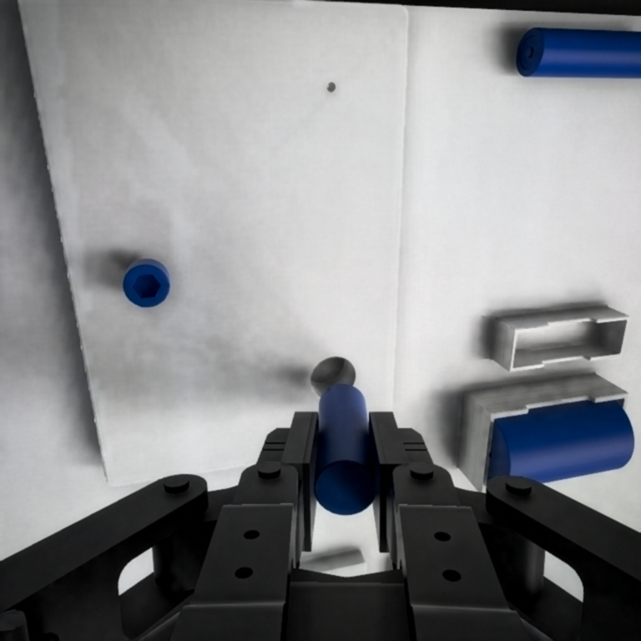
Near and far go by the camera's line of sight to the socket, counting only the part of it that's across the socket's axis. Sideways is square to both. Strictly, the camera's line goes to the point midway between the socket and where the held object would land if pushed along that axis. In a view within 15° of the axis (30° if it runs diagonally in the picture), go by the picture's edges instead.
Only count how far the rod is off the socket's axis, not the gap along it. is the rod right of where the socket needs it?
no
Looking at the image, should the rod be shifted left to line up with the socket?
No
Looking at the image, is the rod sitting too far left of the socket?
Yes
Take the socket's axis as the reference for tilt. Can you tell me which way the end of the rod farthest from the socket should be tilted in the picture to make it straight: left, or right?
Right
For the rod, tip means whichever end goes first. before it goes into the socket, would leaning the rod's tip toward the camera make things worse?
no
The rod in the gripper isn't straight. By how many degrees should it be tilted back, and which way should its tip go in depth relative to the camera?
11°, tip toward the camera
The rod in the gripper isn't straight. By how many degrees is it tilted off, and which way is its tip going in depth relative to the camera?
11°, tip away from the camera
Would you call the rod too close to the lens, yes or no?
No
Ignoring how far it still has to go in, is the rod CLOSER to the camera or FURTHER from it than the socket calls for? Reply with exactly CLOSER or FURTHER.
FURTHER
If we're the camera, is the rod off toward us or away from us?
away from us
